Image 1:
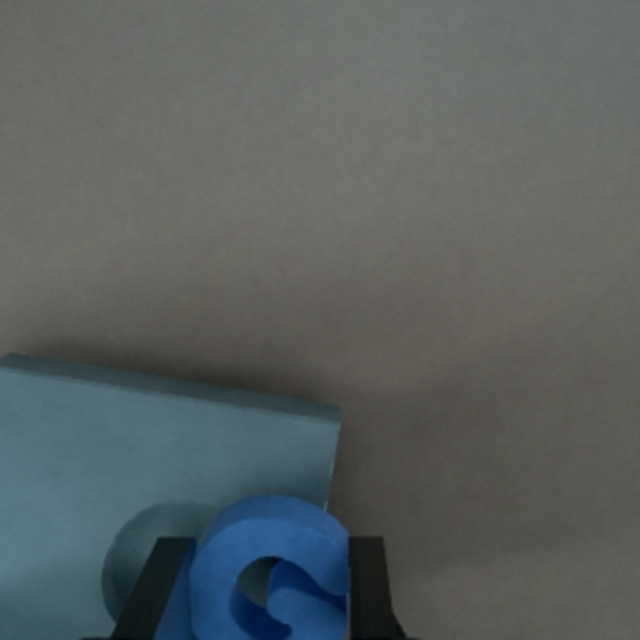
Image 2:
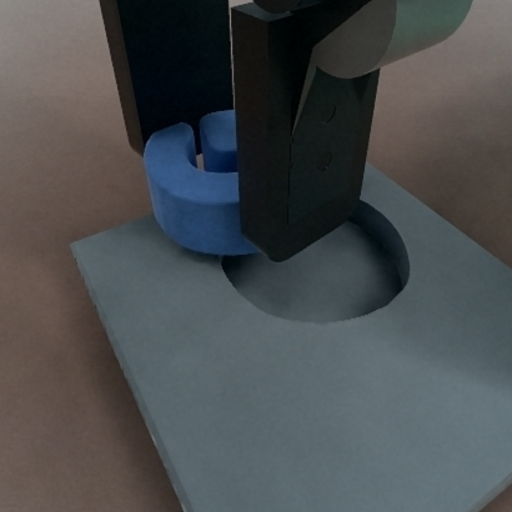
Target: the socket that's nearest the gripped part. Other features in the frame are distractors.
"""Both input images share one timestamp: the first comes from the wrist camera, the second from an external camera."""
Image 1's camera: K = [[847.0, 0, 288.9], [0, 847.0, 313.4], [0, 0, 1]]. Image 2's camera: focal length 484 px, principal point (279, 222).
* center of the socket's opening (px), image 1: (187, 579)
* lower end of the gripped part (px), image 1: (274, 565)
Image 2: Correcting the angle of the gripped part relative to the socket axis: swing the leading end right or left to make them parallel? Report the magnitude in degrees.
0°
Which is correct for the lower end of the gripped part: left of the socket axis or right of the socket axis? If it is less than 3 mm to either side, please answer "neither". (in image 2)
left
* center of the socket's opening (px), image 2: (310, 247)
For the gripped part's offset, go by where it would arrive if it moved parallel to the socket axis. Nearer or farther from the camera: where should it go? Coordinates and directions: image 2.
nearer
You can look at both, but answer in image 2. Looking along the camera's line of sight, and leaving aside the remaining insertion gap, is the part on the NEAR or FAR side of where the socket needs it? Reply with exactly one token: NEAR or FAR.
FAR
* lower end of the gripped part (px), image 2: (232, 202)
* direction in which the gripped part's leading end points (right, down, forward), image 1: [0.05, -0.17, 0.98]
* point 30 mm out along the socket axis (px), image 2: (320, 99)
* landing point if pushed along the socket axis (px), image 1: (274, 560)
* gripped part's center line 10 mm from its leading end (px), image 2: (229, 159)
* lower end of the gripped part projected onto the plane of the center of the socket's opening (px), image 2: (233, 211)
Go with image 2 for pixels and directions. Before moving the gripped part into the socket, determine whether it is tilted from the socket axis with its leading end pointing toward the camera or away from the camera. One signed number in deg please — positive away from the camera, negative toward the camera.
-1
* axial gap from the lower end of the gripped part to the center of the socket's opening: 2.4 mm
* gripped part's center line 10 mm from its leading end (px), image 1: (270, 590)
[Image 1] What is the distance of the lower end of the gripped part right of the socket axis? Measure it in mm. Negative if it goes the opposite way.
15.9
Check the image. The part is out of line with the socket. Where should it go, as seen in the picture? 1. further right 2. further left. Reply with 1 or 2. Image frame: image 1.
2
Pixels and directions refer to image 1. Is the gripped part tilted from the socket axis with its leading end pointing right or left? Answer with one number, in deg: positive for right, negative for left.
-1
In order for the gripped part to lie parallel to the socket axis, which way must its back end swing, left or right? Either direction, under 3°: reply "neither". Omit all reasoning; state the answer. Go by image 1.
neither
